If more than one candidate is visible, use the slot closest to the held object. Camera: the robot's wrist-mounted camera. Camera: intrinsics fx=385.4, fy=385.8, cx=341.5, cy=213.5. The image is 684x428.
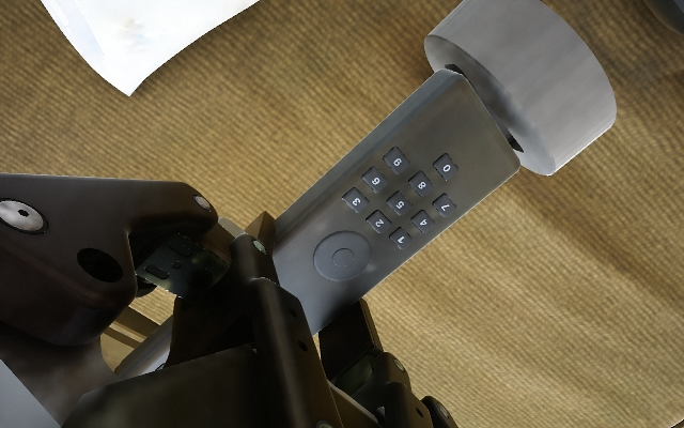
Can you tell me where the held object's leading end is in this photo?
x=486, y=116
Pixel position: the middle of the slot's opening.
x=484, y=109
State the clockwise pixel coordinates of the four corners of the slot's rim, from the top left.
x=442, y=64, x=456, y=63, x=527, y=154, x=506, y=146
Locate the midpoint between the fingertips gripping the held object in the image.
x=300, y=272
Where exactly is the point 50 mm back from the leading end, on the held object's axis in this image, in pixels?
x=376, y=211
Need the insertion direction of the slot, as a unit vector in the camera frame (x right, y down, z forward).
[0.73, -0.66, -0.21]
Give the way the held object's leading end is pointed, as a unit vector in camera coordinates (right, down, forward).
[0.74, -0.65, -0.21]
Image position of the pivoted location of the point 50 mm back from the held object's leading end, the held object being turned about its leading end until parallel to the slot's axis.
x=377, y=212
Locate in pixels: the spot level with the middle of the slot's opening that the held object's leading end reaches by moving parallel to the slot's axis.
x=502, y=102
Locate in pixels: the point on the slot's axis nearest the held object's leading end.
x=470, y=120
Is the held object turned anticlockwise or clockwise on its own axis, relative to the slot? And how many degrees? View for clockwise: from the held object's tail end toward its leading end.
Clockwise, 13°
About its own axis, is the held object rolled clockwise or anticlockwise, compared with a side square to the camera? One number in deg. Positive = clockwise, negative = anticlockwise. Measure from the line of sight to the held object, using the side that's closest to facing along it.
32
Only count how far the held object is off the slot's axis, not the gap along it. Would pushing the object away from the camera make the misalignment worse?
No
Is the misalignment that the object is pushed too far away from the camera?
No
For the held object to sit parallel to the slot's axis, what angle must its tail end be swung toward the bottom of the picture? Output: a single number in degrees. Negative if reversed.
1
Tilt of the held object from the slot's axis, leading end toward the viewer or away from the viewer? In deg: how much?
0°
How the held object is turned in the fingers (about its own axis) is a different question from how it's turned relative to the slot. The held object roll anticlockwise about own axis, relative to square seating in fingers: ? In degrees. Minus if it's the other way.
-12
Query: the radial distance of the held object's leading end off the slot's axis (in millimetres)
26 mm
